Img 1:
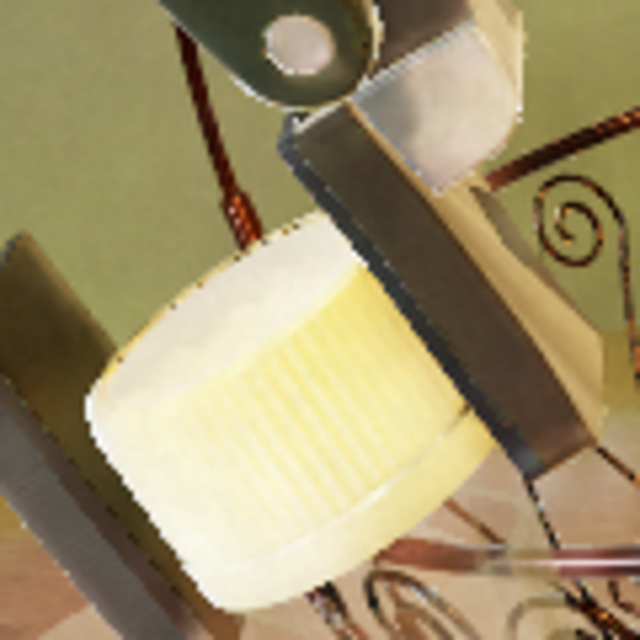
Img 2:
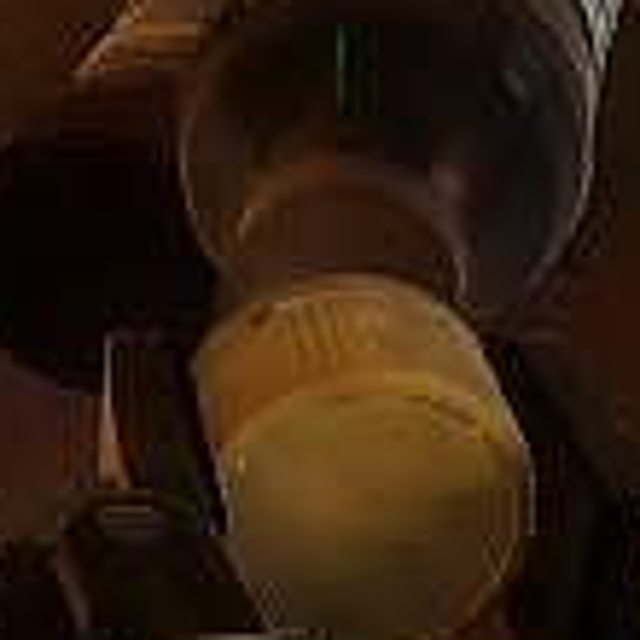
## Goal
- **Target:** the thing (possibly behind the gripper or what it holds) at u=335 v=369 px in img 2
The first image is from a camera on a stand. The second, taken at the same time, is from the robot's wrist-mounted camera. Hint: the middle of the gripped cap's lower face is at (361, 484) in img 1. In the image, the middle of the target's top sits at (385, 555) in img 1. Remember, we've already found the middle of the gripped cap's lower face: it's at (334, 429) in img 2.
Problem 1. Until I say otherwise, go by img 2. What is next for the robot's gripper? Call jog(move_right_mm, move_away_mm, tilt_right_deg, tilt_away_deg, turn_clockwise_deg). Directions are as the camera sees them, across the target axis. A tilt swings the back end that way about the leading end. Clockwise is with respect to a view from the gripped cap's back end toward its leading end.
jog(-1.4, -3.3, -15, 6, 0)

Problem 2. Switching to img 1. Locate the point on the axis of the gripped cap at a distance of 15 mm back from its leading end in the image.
(267, 351)

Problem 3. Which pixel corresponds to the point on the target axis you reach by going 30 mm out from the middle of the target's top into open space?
(284, 242)

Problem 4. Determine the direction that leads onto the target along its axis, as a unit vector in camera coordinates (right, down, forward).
[0.26, 0.93, 0.25]

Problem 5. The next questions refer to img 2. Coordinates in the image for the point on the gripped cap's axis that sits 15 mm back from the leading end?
(358, 508)

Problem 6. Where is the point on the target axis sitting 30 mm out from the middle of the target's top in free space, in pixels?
(288, 541)

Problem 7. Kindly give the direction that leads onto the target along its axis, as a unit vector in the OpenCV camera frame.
[0.31, -0.50, 0.81]

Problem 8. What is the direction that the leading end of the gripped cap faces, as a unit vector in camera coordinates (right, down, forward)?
[0.04, -0.46, 0.89]

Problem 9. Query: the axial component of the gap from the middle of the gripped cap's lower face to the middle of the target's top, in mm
6

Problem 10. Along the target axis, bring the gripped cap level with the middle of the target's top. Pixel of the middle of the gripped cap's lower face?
(341, 399)

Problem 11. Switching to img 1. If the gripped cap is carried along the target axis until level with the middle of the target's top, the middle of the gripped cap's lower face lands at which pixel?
(379, 542)

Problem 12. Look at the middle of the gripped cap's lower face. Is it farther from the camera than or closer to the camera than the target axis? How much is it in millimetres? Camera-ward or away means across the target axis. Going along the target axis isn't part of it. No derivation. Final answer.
4 mm farther

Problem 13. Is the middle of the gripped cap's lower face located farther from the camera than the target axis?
yes
